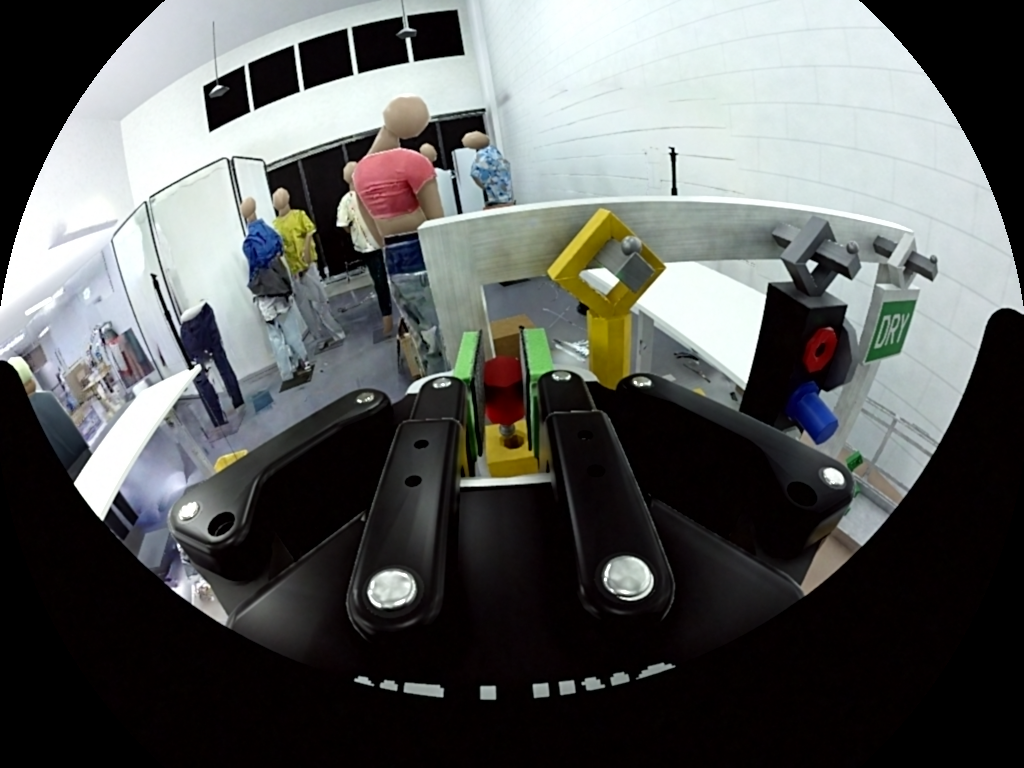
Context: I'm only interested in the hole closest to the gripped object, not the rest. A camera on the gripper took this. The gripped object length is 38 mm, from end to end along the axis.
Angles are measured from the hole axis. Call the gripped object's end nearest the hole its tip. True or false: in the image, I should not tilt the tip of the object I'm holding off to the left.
True

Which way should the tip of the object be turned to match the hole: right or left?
Right

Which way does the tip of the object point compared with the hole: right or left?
Left

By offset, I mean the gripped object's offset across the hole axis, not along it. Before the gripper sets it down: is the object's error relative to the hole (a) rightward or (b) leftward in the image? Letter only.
b

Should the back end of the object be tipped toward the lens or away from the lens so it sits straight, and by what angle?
Away from the lens, 11.3°
